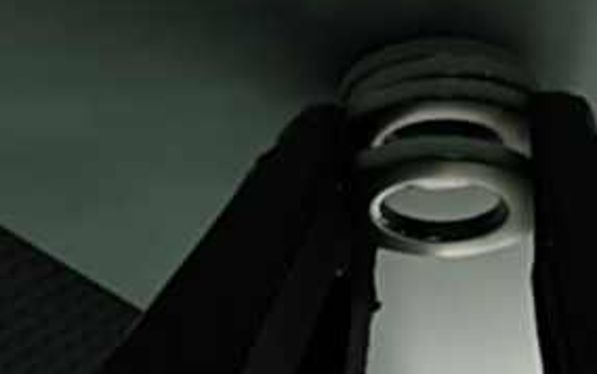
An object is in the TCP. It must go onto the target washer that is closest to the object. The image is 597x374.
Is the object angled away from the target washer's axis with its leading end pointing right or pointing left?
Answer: right
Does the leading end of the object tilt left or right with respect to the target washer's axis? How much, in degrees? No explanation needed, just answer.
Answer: right, 2 deg
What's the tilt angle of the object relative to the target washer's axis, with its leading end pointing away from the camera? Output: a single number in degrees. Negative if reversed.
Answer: 5
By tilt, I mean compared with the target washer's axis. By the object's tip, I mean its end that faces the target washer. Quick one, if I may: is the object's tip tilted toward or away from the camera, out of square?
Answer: Away
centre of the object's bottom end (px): (441, 192)
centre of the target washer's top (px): (441, 149)
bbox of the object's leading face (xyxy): [331, 134, 549, 239]
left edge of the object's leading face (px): (332, 193)
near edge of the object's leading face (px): (440, 134)
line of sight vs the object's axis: 62 deg
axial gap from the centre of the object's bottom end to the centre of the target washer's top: 5 mm
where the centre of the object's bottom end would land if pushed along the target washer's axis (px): (440, 146)
